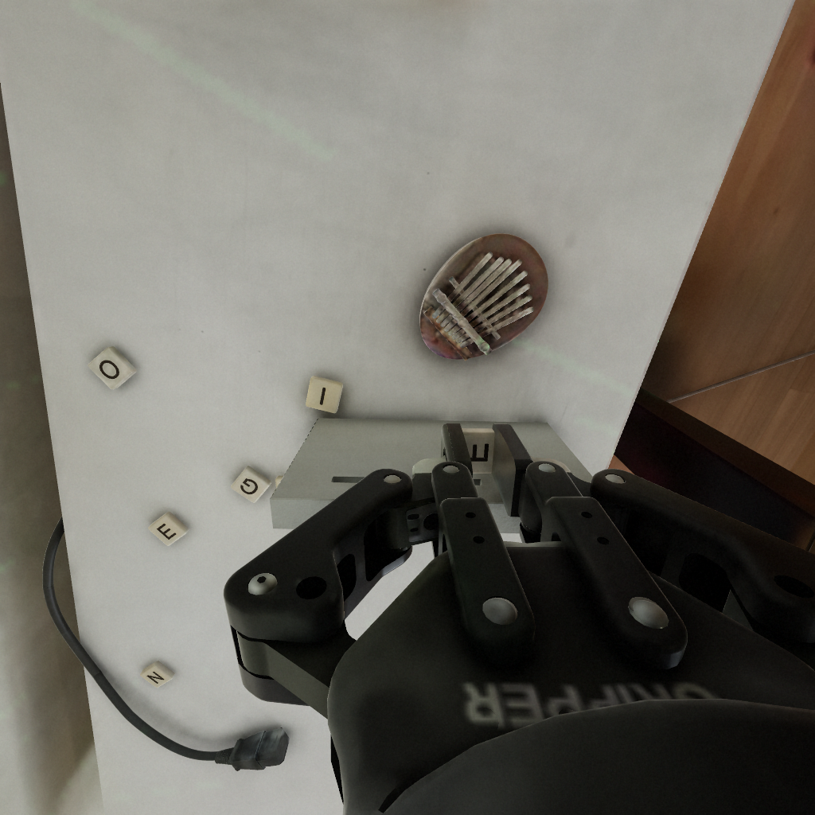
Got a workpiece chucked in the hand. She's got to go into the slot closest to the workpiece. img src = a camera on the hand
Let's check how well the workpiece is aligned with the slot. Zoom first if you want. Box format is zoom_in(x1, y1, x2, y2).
zoom_in(390, 390, 520, 520)
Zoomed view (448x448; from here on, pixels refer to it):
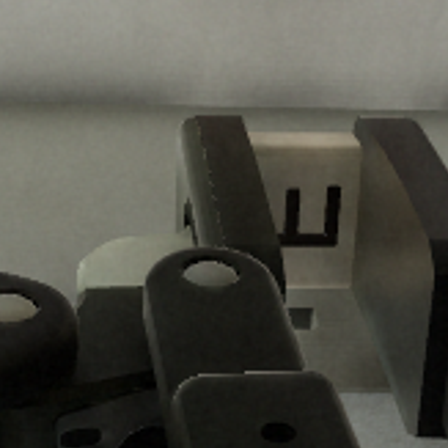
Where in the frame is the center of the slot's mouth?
(240, 317)
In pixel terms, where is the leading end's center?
(285, 281)
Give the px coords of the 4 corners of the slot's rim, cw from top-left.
(162, 305), (313, 308), (319, 329), (165, 326)
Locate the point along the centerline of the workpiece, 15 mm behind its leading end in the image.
(291, 171)
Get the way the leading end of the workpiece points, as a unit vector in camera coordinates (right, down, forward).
[0.00, 0.95, 0.33]
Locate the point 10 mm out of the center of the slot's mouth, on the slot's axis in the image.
(244, 248)
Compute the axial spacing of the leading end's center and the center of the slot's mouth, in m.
0.008 m
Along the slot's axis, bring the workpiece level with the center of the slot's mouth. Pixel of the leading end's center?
(280, 337)
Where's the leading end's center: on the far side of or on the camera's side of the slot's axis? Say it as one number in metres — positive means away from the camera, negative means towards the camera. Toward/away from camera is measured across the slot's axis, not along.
-0.004
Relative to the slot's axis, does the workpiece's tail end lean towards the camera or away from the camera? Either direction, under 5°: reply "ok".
ok
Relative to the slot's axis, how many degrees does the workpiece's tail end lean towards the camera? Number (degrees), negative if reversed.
-1
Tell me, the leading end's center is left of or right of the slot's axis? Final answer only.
Right
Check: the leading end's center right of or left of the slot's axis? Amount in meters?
Right, 0.005 m
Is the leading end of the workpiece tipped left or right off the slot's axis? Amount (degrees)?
Right, 1°
